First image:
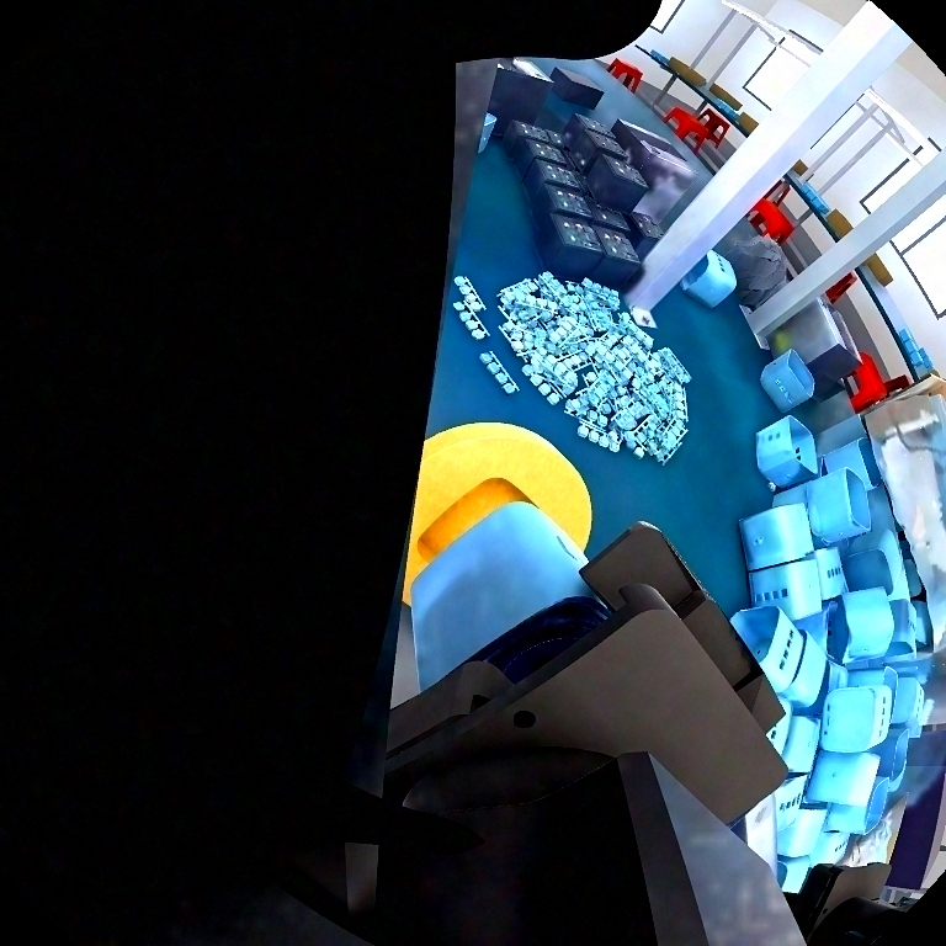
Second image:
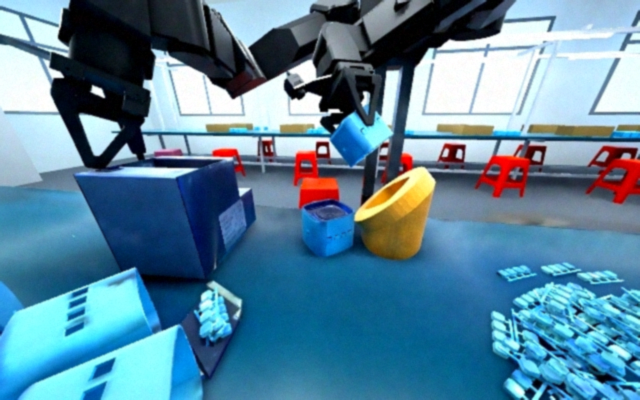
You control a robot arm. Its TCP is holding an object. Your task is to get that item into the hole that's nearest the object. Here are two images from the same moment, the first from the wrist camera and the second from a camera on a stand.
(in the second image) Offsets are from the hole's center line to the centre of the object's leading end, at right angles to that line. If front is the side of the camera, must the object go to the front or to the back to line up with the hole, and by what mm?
To the front, 9 mm.
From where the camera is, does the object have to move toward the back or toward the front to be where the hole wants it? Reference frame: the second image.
front
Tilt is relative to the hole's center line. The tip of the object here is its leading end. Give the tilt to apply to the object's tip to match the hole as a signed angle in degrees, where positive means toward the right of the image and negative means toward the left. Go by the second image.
+2°
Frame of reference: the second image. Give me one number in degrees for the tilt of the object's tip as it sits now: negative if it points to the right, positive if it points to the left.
+2°
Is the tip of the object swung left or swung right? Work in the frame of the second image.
It's swung left.
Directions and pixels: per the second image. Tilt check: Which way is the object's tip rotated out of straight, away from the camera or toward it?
The tip is rotated 2° toward the camera.
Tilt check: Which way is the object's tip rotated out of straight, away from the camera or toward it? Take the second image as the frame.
The tip is rotated 2° toward the camera.
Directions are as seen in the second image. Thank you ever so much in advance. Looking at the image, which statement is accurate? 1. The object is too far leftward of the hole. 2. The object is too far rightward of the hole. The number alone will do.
2
